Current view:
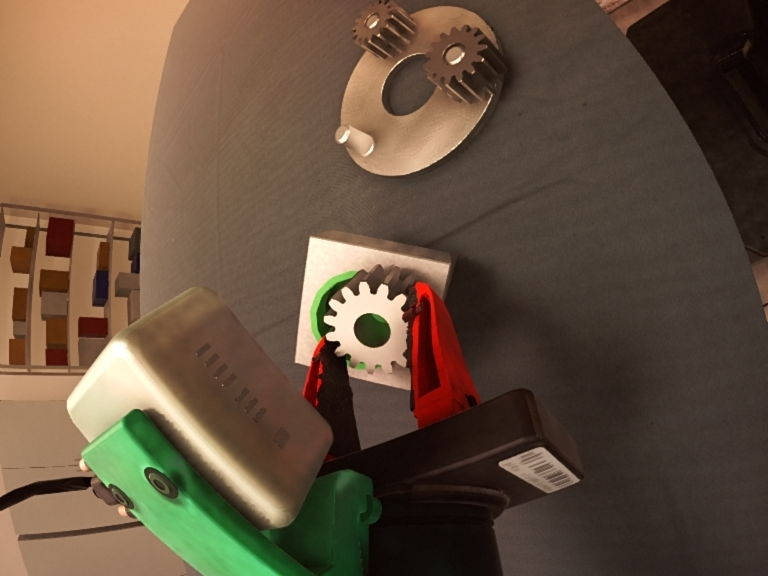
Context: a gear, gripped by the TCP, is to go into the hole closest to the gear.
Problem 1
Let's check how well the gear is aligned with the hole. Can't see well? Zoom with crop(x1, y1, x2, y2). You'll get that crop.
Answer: crop(250, 190, 510, 450)
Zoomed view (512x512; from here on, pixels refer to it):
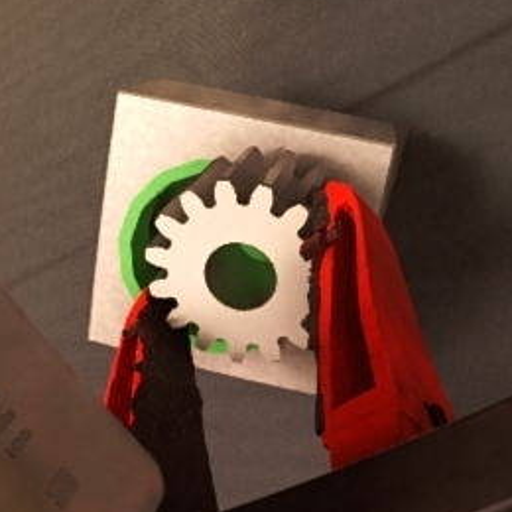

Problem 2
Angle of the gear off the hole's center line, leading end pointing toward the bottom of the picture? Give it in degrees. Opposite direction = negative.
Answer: -6

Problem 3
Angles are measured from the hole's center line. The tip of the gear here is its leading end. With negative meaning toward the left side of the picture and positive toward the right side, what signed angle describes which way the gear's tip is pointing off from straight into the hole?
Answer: +4°

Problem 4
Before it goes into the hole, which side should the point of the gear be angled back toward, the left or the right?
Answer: It should be angled back toward the left.

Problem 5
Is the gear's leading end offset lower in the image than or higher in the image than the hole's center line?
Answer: Higher

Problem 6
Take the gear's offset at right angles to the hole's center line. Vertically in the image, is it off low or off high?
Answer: High
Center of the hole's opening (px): [215, 260]
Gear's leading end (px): [266, 231]
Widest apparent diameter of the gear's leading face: 177 px
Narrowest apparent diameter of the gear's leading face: 161 px
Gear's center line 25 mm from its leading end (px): [240, 276]
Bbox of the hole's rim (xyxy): [130, 173, 302, 340]
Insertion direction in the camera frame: [0.15, -0.22, 0.96]
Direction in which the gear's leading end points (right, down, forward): [0.22, -0.32, 0.92]
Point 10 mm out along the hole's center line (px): [206, 273]
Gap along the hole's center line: 3.1 mm
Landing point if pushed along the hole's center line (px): [268, 228]
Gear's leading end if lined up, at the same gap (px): [212, 264]
